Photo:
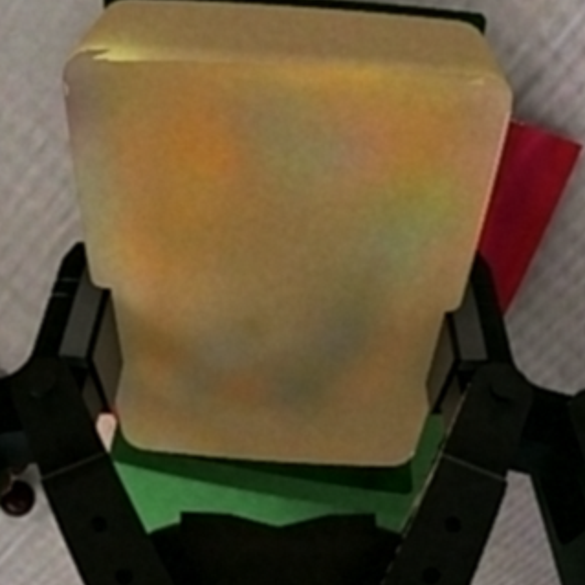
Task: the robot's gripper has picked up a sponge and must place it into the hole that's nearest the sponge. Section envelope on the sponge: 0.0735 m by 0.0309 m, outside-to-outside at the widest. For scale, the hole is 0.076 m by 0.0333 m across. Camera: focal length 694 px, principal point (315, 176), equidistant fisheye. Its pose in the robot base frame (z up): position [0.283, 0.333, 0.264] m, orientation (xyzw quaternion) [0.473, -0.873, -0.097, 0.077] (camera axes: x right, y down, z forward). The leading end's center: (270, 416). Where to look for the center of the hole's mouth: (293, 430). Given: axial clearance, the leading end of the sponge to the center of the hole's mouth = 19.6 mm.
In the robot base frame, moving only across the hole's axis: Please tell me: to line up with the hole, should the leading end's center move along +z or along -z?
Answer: -z
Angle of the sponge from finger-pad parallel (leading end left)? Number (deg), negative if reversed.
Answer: 0
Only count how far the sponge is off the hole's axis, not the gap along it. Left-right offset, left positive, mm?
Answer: 7.6 mm
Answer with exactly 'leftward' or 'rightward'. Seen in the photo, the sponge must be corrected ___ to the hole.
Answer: rightward
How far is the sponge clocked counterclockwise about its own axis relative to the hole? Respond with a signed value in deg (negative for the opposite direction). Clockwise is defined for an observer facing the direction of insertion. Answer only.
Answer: -1
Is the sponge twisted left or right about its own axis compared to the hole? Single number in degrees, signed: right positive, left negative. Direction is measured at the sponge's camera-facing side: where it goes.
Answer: -1
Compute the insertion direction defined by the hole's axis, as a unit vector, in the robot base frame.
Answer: [-0.59, 0.73, -0.34]
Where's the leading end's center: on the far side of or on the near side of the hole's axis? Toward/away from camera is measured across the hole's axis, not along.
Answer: near side
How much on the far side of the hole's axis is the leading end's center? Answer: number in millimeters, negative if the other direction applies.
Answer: -14.2
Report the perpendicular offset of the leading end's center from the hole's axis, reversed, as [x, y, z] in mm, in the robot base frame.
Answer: [-6.2, -10.1, -10.9]
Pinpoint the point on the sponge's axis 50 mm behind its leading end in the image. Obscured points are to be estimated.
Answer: (277, 278)
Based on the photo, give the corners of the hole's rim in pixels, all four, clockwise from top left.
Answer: (176, 361), (405, 409), (414, 495), (159, 450)
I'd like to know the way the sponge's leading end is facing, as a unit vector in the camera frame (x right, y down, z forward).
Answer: [-0.07, 0.83, 0.56]
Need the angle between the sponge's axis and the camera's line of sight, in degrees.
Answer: 36°
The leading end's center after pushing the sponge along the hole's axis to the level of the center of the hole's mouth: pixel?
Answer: (252, 453)
